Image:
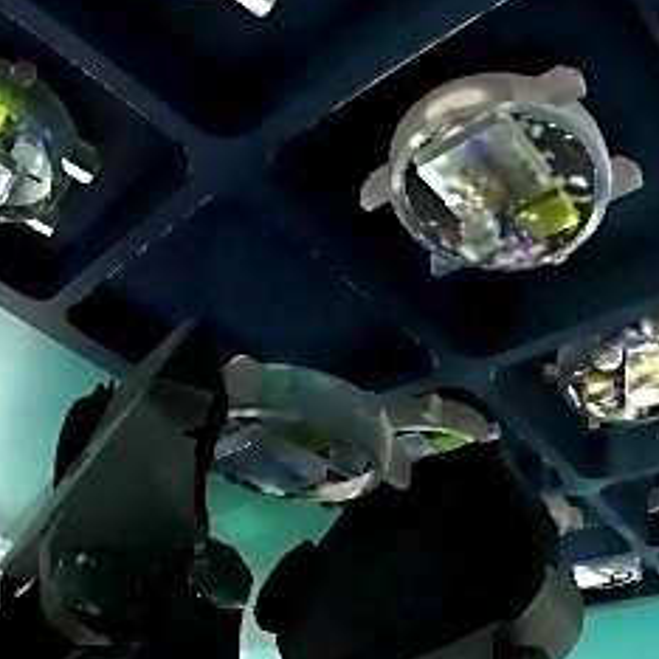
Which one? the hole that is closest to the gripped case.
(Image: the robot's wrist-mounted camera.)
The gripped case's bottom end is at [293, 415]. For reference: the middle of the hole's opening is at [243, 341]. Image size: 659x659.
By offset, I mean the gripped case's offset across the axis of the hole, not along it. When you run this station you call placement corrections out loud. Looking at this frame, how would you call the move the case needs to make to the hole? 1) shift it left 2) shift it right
1

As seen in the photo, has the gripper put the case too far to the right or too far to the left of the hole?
It has put it too far to the right.

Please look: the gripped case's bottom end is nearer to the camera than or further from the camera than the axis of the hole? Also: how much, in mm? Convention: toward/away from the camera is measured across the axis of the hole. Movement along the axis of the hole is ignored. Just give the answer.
nearer, 10.6 mm

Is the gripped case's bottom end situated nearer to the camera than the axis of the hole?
yes

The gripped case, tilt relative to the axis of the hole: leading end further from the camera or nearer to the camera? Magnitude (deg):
0°

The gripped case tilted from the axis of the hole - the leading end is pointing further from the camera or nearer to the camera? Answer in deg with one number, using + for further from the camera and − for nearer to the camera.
0
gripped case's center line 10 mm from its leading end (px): [283, 463]
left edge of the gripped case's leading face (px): [198, 392]
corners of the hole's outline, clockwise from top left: [59, 317], [229, 184], [447, 370], [251, 435]
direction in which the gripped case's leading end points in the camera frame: [0.20, -0.82, 0.53]
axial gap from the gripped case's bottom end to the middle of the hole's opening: 20.5 mm
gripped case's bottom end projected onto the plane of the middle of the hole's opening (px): [311, 327]
